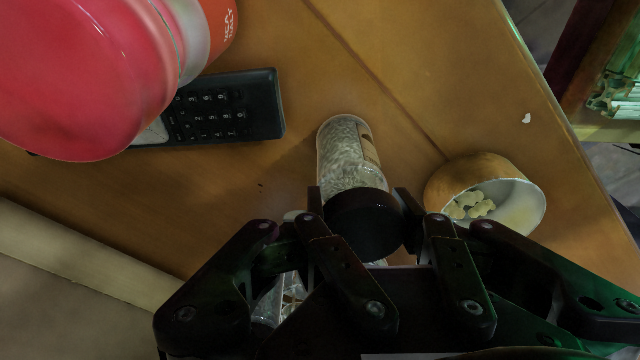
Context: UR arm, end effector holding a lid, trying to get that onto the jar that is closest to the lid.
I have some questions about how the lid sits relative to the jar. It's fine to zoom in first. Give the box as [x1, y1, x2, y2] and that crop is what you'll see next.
[280, 130, 410, 260]
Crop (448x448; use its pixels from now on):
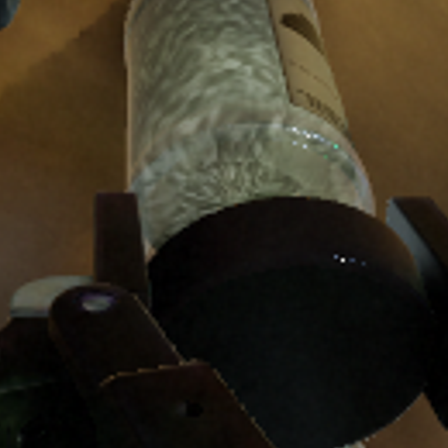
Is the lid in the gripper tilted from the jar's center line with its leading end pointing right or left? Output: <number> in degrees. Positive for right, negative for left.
-1
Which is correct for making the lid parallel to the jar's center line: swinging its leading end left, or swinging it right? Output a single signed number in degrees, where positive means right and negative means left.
1
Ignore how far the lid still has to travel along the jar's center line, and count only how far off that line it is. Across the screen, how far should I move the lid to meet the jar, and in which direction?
2.3 mm to the left
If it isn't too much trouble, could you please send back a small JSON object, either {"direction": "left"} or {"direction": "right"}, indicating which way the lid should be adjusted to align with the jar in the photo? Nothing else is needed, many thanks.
{"direction": "left"}
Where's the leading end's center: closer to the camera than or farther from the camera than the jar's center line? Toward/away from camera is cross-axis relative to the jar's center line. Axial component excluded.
Closer
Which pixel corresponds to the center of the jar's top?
(249, 232)
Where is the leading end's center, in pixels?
(275, 306)
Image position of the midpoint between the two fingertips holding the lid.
(257, 245)
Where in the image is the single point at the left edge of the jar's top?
(125, 250)
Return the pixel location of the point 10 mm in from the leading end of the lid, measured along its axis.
(284, 354)
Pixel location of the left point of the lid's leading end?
(134, 328)
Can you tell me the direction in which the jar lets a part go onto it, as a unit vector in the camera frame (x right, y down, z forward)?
[-0.01, -0.59, 0.80]
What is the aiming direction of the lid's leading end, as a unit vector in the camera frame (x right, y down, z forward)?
[-0.03, -0.61, 0.79]
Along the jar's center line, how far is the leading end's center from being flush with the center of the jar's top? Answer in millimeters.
21.6 mm
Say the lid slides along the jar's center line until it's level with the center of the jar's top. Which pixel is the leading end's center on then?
(260, 219)
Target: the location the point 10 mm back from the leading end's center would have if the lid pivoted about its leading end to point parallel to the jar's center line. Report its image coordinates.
(283, 353)
